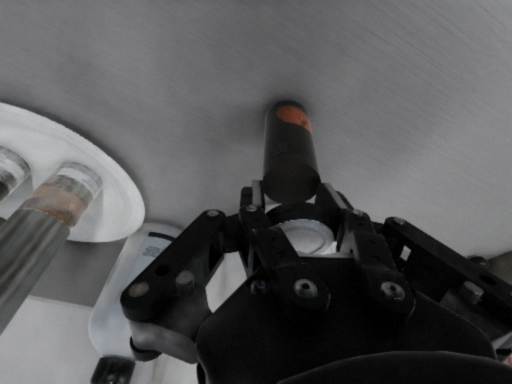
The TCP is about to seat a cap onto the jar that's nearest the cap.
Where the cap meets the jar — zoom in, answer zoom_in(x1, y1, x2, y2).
zoom_in(220, 120, 370, 270)
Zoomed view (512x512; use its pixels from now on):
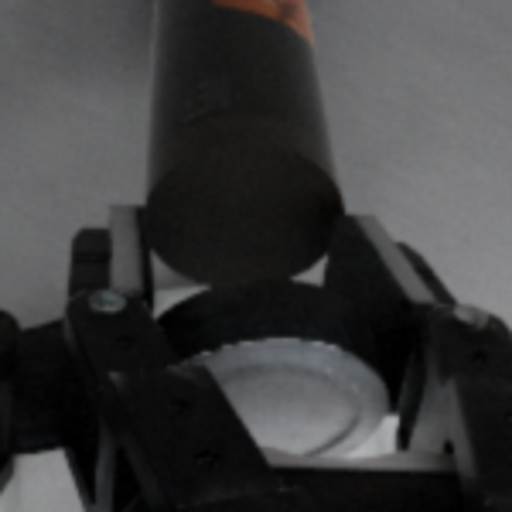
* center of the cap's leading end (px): (252, 355)
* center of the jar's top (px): (242, 222)
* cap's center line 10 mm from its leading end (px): (260, 404)
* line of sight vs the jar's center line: 45°
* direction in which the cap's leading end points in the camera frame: [-0.02, -0.73, 0.68]
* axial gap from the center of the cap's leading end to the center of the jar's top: 33.5 mm
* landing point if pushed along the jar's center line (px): (244, 220)
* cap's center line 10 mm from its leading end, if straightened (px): (255, 404)
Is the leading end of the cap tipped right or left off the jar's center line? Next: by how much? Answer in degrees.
4° left
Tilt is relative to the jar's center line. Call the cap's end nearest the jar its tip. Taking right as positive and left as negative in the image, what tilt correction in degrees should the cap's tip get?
4°
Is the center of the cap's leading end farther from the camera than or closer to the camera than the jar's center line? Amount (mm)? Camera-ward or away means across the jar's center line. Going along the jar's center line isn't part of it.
0.4 mm closer
